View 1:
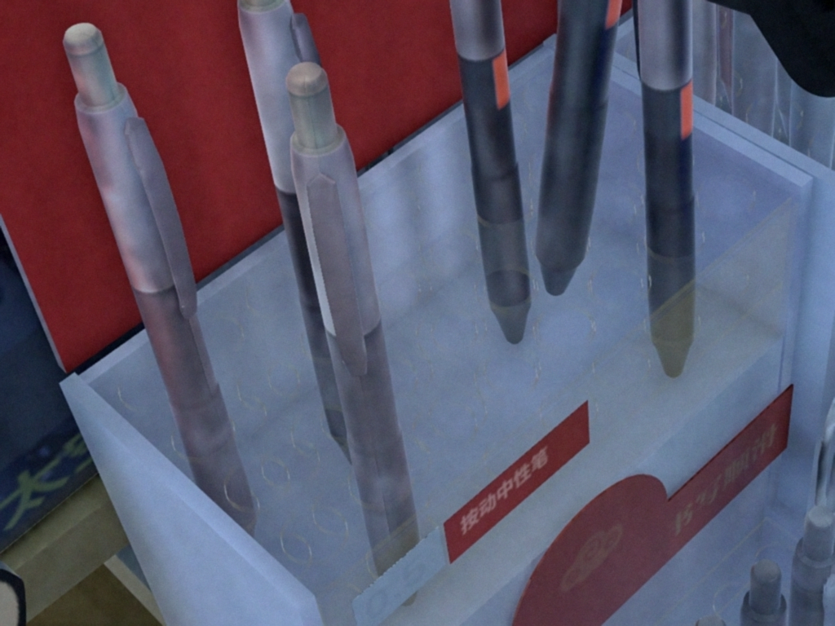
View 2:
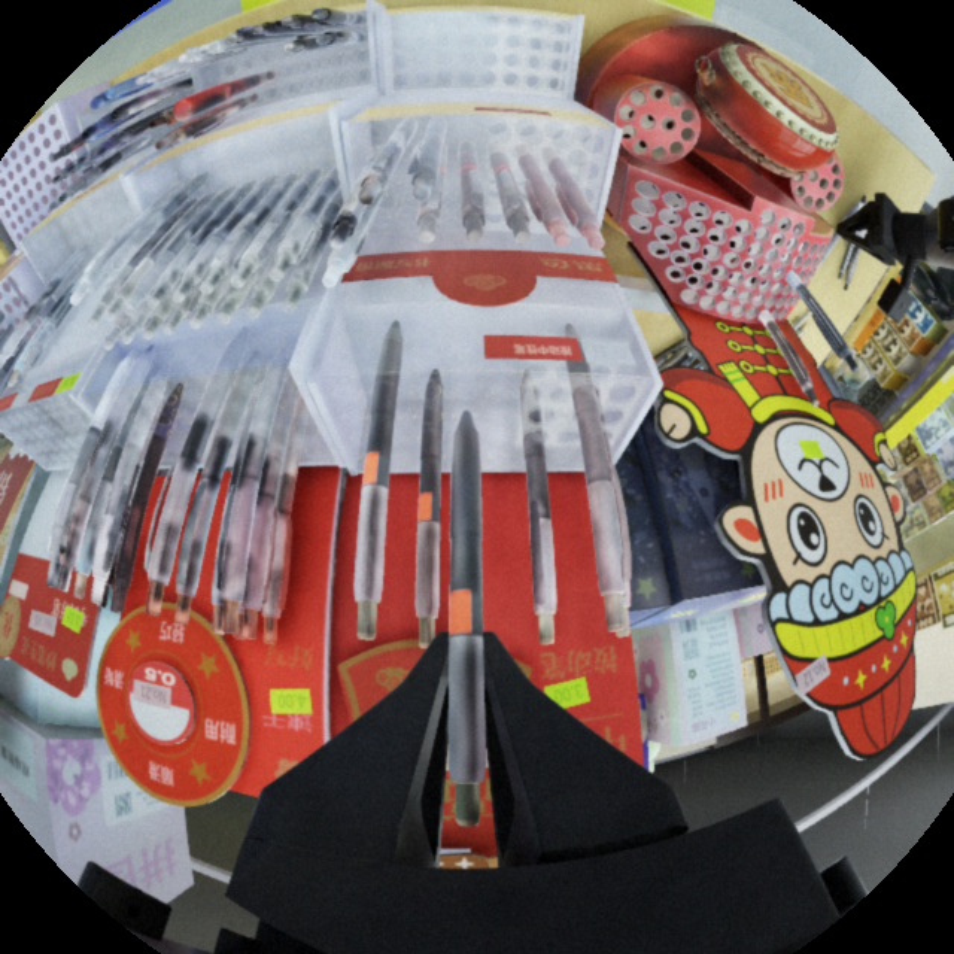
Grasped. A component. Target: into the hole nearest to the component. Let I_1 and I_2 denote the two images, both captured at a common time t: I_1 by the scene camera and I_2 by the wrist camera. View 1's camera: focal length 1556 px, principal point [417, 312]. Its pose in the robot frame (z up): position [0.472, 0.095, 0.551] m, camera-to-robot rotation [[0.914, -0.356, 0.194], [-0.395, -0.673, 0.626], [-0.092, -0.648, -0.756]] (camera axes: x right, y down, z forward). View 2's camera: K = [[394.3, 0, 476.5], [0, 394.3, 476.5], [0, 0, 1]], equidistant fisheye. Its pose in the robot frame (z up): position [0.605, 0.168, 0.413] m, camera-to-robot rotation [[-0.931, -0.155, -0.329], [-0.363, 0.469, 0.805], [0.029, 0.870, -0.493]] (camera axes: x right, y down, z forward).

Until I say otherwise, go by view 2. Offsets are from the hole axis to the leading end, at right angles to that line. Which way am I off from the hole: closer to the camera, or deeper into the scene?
Deeper into the scene.
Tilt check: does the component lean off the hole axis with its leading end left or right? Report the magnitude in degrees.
Right, 1.0 degrees
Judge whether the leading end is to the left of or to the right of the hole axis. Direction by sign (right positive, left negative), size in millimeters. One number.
-0.2
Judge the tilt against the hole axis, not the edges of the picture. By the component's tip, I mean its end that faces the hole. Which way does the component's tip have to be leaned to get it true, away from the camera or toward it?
Toward
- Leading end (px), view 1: [555, 291]
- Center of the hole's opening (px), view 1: [564, 327]
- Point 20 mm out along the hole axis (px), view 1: [562, 262]
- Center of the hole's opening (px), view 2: [466, 391]
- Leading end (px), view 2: [466, 412]
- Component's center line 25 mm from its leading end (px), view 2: [466, 459]
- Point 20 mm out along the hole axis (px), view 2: [467, 429]
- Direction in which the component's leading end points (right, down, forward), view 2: [-0.01, -0.80, 0.59]
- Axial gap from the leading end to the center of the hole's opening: 9.1 mm
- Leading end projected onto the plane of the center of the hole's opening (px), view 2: [466, 395]
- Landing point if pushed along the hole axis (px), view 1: [556, 320]
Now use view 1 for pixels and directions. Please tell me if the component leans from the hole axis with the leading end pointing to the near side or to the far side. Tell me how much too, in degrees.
Far side, 4.2 degrees
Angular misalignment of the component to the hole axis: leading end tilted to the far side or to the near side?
Far side
